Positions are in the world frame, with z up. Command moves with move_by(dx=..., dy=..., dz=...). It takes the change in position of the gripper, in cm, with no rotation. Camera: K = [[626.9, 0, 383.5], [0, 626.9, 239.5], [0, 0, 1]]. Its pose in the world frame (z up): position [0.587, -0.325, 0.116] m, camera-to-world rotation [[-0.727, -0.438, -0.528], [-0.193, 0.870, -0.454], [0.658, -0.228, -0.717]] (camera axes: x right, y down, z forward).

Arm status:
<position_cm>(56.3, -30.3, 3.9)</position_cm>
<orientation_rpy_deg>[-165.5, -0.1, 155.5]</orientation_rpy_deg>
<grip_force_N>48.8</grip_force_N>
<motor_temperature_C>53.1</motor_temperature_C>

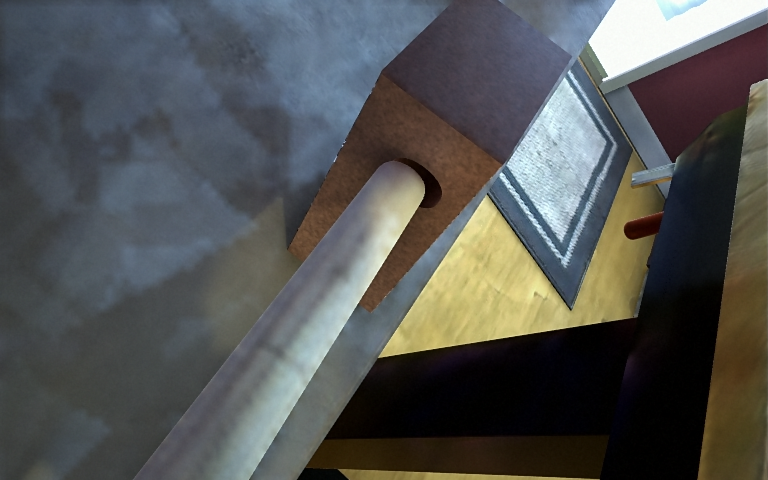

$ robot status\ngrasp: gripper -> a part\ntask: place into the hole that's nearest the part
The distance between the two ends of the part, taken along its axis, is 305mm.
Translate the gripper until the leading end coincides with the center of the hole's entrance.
move_by(dx=-0.3, dy=0.0, dz=-0.1)
